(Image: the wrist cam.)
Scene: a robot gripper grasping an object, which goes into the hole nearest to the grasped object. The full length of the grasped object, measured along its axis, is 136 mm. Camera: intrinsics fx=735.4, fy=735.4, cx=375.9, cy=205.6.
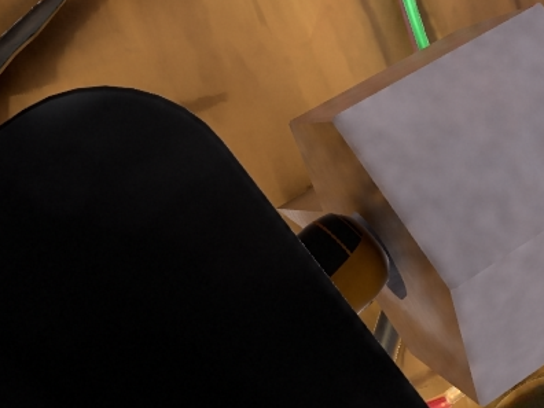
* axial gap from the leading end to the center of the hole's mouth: 0.6 mm
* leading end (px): (370, 237)
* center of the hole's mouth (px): (378, 256)
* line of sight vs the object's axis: 78°

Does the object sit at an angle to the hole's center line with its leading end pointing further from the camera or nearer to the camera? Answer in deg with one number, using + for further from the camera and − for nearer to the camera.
0
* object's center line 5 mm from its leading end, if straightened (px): (343, 253)
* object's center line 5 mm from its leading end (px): (346, 258)

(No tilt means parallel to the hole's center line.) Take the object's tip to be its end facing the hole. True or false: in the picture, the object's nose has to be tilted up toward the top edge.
False

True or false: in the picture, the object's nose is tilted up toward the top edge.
True

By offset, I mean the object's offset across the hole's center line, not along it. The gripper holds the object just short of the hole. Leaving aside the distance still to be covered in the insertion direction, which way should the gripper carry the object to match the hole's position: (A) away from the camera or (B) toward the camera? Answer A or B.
A

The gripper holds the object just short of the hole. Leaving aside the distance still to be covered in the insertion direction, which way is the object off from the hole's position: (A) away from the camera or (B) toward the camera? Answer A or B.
B
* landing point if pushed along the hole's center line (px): (373, 235)
